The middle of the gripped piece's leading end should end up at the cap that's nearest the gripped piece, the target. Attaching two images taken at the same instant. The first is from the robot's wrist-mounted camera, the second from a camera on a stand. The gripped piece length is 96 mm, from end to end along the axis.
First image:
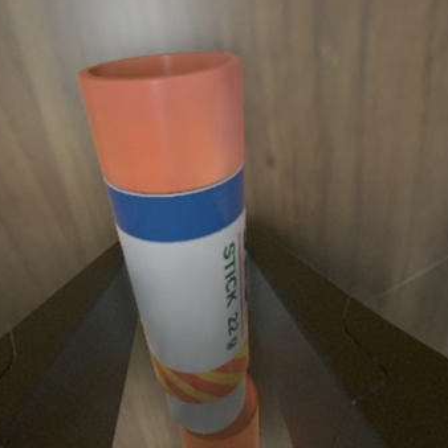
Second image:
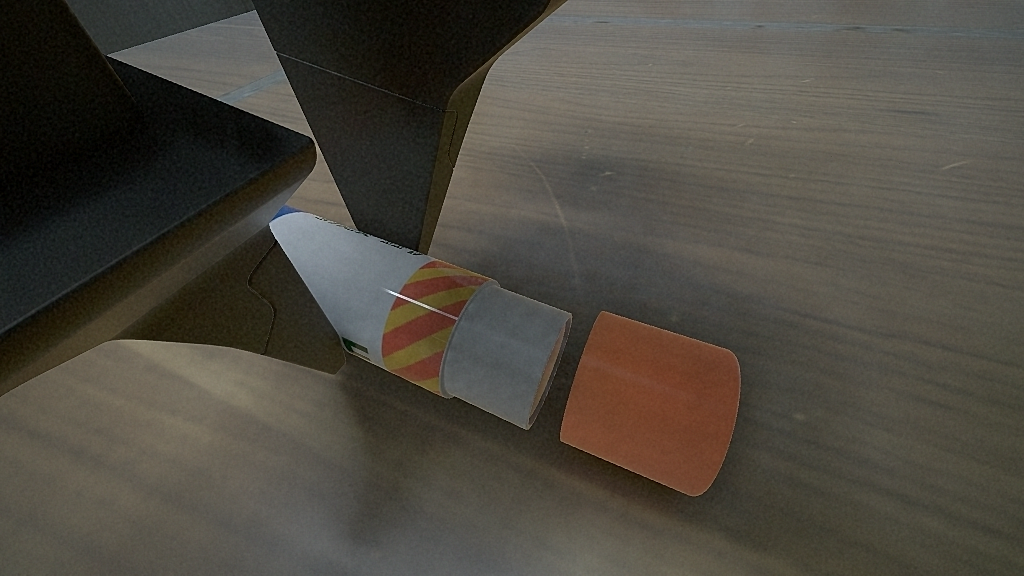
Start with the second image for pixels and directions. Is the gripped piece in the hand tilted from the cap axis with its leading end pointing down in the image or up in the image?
Down

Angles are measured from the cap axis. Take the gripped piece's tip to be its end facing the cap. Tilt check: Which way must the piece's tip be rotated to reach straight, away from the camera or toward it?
The tip must be rotated 4° toward the camera.

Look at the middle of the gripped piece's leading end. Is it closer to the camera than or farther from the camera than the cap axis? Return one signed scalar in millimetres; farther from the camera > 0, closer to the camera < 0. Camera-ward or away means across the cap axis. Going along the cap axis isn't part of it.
-3.0

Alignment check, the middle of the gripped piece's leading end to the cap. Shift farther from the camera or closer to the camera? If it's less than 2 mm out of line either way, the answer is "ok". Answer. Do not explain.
Farther

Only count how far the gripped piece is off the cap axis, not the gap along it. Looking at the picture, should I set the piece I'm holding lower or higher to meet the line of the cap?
higher

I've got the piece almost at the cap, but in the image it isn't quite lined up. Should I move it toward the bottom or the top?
top
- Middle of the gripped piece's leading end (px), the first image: (206, 391)
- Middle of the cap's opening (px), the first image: (216, 396)
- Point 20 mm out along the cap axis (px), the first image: (211, 354)
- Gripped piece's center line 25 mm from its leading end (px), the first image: (199, 340)
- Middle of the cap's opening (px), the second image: (583, 374)
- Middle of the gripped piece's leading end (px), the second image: (551, 370)
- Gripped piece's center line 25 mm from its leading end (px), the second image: (445, 326)
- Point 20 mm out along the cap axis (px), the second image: (496, 342)
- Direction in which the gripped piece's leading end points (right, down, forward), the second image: [0.91, 0.33, -0.27]
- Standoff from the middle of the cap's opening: 5.9 mm
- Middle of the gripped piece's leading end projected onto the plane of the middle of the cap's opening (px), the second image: (579, 381)
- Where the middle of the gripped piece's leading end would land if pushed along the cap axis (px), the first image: (207, 403)
